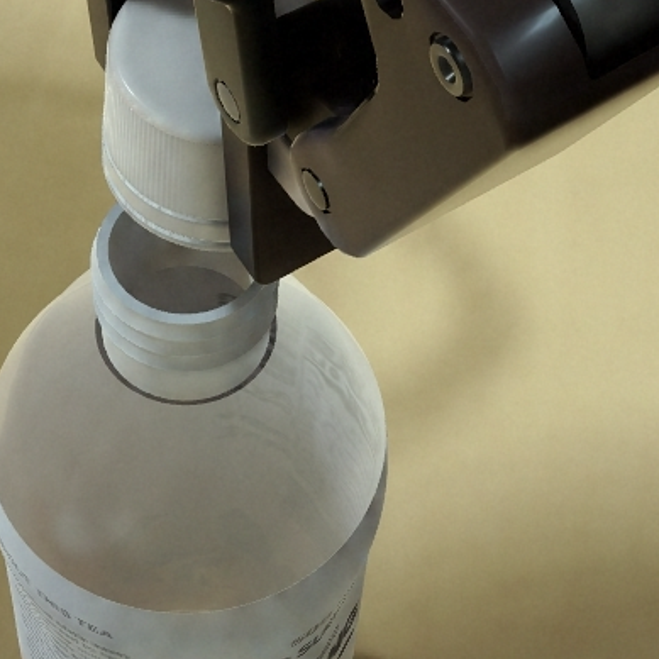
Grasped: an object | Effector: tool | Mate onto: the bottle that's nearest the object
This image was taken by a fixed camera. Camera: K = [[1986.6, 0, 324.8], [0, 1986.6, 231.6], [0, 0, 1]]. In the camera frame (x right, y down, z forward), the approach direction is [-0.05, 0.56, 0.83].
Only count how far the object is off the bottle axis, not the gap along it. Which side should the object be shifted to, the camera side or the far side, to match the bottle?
The camera side, 5 mm.
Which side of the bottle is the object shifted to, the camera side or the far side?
The far side, 5 mm.
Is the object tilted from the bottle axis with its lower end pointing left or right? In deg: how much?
left, 0.1°
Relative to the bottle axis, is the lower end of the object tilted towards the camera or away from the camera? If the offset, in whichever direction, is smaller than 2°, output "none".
none
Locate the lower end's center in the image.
(222, 152)
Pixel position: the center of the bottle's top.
(185, 247)
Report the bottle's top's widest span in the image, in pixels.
179 px
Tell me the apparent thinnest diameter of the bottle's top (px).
149 px
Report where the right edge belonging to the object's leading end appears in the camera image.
(341, 154)
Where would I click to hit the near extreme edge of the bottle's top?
(184, 325)
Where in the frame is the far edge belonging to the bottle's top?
(186, 174)
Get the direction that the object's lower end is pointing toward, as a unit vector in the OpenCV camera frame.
[-0.06, 0.55, 0.83]
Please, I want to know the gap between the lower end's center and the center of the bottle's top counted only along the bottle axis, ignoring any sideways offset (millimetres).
15 mm
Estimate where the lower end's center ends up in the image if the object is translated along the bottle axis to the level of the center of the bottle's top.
(221, 216)
